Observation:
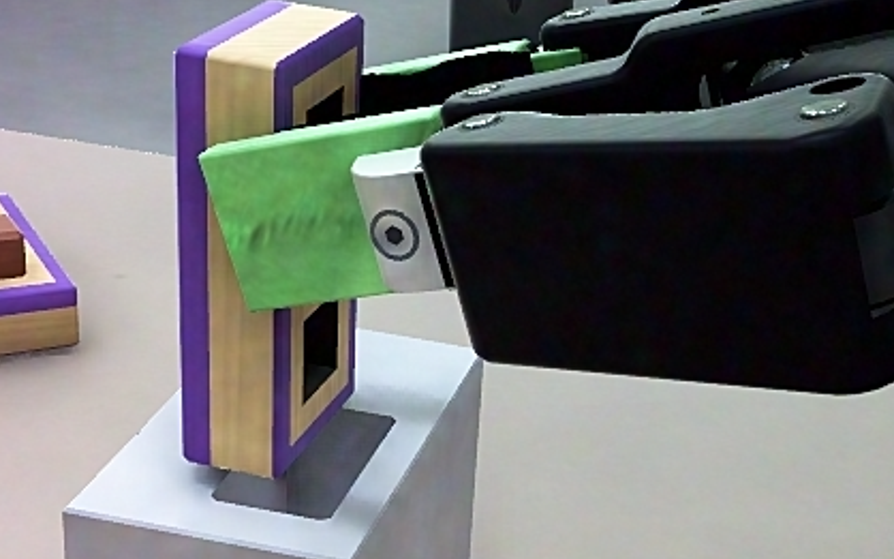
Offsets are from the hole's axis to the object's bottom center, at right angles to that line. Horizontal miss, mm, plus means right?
-5.6 mm
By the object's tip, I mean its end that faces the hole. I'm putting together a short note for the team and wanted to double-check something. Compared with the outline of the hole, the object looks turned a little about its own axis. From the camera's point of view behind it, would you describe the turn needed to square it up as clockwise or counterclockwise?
Counterclockwise
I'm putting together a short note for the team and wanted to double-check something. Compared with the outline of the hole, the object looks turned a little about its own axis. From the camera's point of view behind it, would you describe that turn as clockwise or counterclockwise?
Clockwise
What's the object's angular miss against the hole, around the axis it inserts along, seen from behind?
3 degrees clockwise
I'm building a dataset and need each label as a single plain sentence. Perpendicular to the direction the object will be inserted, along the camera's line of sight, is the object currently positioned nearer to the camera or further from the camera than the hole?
It is positioned further from the camera.
